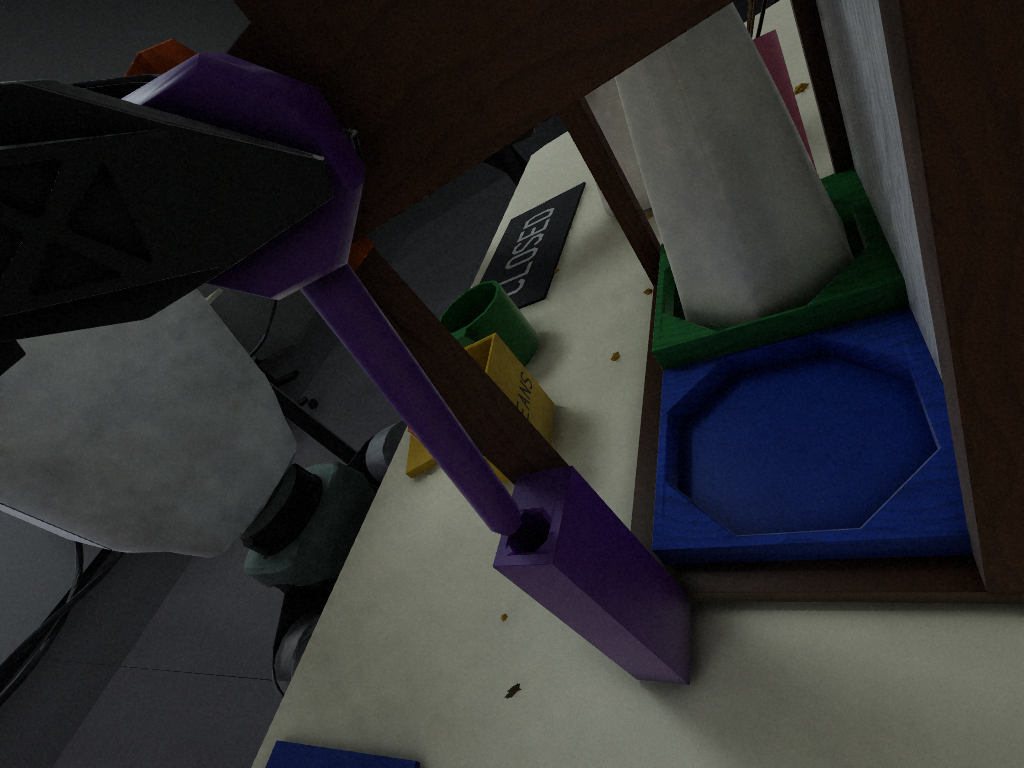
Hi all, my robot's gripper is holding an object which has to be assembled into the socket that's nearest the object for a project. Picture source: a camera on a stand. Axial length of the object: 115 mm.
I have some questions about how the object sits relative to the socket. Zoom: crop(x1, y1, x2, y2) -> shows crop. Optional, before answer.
crop(410, 450, 570, 610)
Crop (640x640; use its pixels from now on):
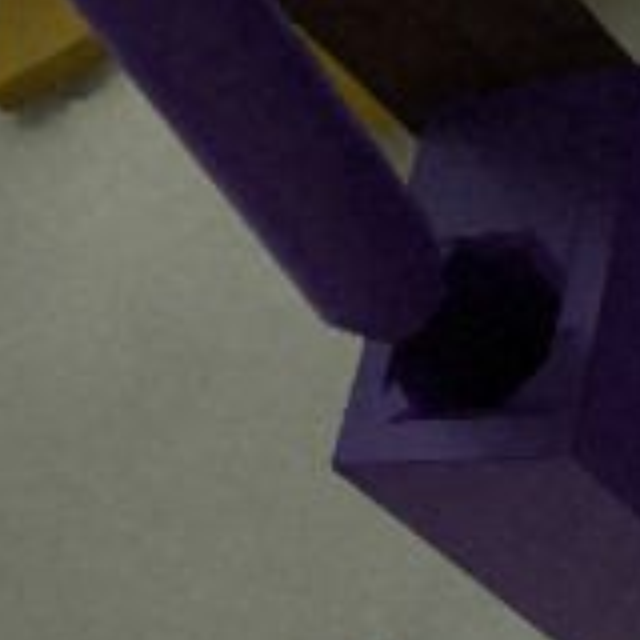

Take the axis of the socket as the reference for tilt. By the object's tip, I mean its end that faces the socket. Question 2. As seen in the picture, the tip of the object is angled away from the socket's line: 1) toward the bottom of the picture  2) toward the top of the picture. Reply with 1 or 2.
1

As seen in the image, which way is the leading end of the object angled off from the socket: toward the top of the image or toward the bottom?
bottom

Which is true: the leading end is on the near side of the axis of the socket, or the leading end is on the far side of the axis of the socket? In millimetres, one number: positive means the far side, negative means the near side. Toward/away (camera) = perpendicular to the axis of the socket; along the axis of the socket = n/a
2.5

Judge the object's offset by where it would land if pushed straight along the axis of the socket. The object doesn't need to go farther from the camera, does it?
No, it doesn't.

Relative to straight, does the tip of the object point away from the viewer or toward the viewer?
away

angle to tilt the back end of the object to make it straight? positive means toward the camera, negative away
-6°
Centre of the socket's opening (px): (477, 323)
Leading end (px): (397, 298)
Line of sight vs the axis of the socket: 46°
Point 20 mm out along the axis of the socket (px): (306, 168)
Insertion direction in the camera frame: [0.56, 0.64, 0.52]
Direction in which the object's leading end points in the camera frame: [0.41, 0.71, 0.57]
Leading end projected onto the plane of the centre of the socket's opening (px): (436, 333)
